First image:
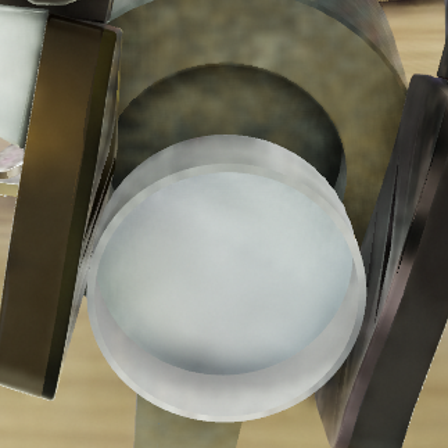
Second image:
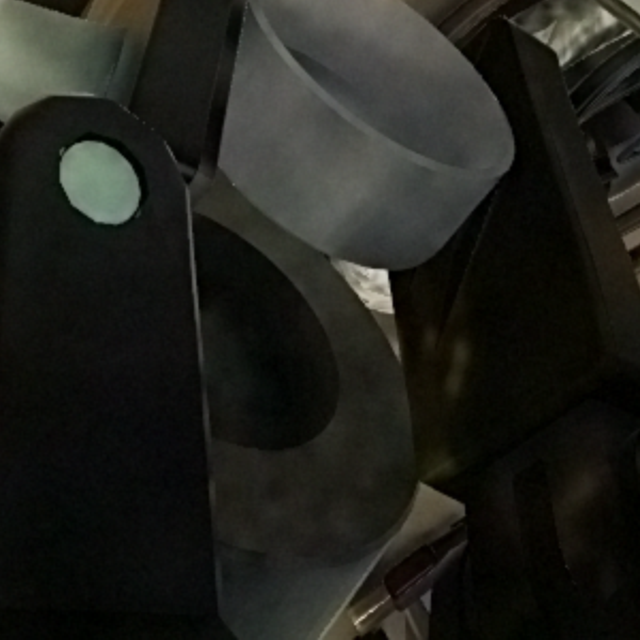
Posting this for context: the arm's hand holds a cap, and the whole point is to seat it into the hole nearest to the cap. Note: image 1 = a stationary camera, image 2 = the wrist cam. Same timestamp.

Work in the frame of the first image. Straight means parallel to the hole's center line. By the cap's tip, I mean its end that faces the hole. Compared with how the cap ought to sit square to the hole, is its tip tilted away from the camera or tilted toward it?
Away from the camera
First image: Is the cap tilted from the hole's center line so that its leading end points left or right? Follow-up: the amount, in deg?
Left, 1°
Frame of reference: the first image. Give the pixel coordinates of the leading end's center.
x=224, y=255
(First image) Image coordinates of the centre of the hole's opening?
x=224, y=177
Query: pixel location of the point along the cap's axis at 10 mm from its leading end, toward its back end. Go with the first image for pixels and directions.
x=226, y=291
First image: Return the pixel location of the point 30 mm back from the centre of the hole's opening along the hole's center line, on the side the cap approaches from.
x=226, y=308
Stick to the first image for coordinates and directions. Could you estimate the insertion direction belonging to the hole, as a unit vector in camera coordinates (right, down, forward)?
[-0.02, -0.45, 0.89]
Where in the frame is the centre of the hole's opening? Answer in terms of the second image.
x=206, y=309
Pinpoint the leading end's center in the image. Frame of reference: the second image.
x=310, y=146
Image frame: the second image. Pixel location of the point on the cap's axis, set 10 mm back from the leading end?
x=372, y=64
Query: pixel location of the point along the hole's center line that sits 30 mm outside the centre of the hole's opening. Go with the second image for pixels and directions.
x=377, y=44
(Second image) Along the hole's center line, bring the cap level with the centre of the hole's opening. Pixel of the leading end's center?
x=206, y=307
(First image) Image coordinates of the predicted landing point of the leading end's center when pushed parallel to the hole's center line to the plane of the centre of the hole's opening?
x=223, y=179
